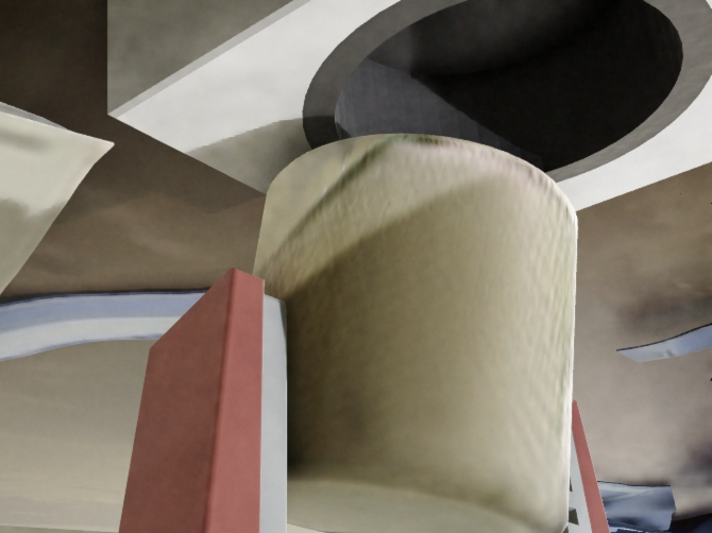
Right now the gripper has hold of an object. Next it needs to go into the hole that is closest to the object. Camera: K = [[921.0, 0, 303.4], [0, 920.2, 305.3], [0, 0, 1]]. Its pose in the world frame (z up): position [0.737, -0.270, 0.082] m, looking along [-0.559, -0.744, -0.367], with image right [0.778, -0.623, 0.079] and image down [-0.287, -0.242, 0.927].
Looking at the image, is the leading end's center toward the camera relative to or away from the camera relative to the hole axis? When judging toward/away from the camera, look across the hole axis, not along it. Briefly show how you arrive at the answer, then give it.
Leading end at (418, 213), hole at (503, 102)
Gap along the axis ≈ 6.9 mm
Pushed straight in, it lands at (411, 165)
Its miss has a component of 44.5 px away from the camera
Scale that way ≈ 4.28 px/mm
Offset = 44.5 / 4.28 = 10.4 mm
Answer: away

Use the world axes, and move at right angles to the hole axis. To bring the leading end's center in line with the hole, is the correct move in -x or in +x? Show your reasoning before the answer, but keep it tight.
Move right ≈ 11.9 mm, along [0.90, -0.43, 0.00]
Move away from the camera ≈ -10.4 mm, along [-0.43, -0.90, 0.00]
x: 11.9 × 0.9 + -10.4 × -0.43 = 15.2 mm
Answer: +x

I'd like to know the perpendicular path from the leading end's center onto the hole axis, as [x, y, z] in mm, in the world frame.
[15.2, 4.3, 0.0]

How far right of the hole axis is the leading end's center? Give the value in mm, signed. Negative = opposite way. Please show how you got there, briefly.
Leading end at (418, 213), hole at (503, 102)
Gap along the axis ≈ 6.9 mm
Pushed straight in, it lands at (411, 165)
Its miss has a component of 100.7 px left
Scale that way ≈ 8.47 px/mm
Offset = 100.7 / 8.47 = 11.9 mm
Answer: -11.9

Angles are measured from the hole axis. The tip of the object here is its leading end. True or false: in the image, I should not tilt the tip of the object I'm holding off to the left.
False

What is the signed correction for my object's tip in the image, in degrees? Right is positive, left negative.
-12°

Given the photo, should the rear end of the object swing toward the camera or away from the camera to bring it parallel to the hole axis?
away

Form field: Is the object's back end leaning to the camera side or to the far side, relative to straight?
The back end leans 4° to the camera side.

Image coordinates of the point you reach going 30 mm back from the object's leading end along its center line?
(393, 449)

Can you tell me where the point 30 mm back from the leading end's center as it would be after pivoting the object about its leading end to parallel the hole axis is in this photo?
(451, 452)
